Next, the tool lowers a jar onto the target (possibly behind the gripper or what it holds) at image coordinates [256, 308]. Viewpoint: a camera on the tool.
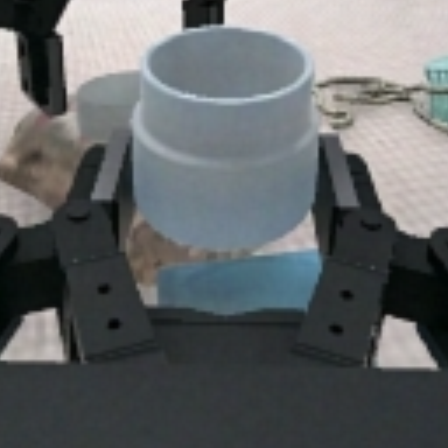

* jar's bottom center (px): (225, 191)
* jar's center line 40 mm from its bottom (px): (227, 62)
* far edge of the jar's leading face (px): (226, 142)
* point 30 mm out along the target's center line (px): (255, 208)
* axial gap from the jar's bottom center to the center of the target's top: 28.4 mm
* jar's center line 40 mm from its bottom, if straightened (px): (222, 54)
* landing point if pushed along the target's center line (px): (226, 280)

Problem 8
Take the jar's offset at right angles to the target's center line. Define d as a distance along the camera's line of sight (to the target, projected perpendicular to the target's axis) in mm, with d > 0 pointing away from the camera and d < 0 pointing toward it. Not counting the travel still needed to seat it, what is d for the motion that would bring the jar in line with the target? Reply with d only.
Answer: -12.4

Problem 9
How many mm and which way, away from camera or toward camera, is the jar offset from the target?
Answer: 12.4 mm away from the camera.

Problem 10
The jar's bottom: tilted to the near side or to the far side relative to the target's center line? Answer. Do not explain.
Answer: far side

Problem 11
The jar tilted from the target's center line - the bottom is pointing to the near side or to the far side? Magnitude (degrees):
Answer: far side, 8°

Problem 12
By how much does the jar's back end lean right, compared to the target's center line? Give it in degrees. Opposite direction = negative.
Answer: 2
